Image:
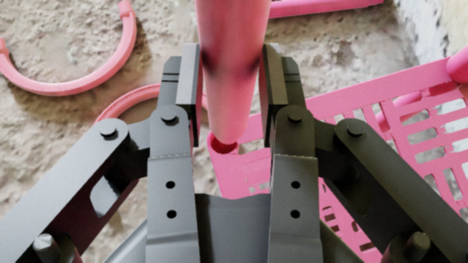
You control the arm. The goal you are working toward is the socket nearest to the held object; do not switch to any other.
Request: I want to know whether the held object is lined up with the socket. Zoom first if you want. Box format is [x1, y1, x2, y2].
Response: [180, 80, 280, 180]
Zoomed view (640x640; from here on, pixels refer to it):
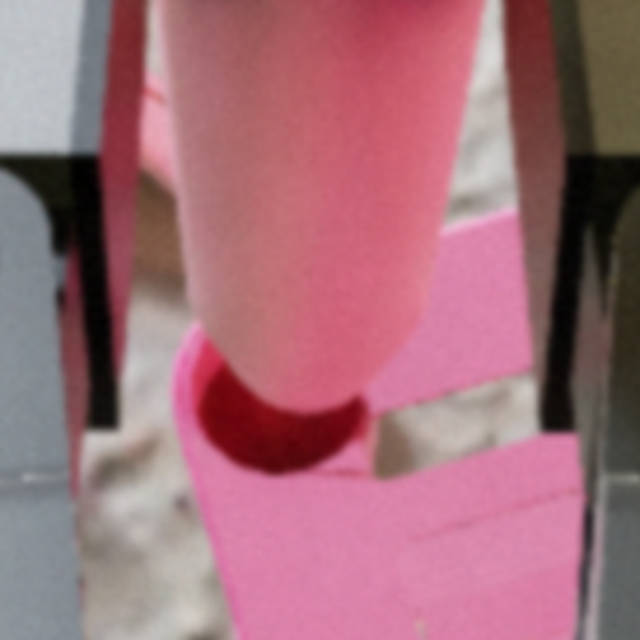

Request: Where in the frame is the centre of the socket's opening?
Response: (279, 387)

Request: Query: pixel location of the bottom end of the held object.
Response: (306, 332)

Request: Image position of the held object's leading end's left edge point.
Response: (224, 331)

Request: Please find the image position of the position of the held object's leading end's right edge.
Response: (389, 332)

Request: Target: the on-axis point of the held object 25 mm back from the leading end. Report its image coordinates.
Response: (309, 269)

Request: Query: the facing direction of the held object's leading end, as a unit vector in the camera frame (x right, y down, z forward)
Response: [-0.02, 0.25, 0.97]

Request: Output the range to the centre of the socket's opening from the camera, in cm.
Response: 33.2 cm

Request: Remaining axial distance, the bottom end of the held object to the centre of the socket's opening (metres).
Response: Hard to tell when looking along the axis: roughly 0.0040 to 0.0380 m. A side view would help.

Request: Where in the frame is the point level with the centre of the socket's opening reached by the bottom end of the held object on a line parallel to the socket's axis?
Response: (307, 389)

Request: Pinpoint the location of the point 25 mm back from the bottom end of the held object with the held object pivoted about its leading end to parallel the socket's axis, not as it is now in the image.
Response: (305, 278)

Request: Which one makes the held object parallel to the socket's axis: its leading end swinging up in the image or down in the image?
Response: up

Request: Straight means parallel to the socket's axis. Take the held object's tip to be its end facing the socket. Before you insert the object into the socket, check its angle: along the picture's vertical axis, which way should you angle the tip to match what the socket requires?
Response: Up

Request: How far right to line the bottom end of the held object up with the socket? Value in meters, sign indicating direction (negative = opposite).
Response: -0.0035
